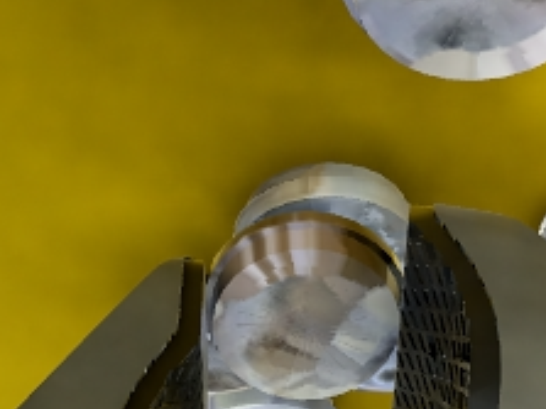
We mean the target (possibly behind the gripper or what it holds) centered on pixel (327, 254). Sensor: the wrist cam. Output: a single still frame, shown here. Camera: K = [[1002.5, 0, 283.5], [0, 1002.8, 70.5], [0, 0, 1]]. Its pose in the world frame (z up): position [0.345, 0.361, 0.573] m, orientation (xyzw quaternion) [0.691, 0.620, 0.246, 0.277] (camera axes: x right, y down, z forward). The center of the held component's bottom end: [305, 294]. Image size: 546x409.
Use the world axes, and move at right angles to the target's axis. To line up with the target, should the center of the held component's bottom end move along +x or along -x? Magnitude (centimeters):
0.3 cm +x

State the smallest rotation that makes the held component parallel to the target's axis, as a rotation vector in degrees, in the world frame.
[3, 19, 0]
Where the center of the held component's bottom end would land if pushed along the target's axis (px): [304, 241]

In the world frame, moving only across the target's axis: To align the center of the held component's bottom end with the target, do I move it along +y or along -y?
+y
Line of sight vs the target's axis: 54 deg

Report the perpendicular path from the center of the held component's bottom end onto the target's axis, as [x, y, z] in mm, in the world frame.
[3.2, 2.9, 0.0]
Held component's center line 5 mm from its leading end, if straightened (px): [305, 328]
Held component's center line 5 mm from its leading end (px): [306, 319]
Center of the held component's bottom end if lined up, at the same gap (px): [329, 307]

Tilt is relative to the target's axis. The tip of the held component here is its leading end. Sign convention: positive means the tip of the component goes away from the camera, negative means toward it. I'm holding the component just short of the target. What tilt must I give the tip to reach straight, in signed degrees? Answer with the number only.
-19

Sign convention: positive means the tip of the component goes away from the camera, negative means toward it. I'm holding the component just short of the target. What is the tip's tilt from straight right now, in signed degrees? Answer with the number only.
19

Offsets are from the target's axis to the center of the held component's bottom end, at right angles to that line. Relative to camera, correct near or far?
Far

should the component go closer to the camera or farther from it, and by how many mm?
farther from the camera, 3 mm

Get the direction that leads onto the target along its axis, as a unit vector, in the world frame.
[0.00, 0.00, -1.00]
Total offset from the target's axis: 0.4 cm
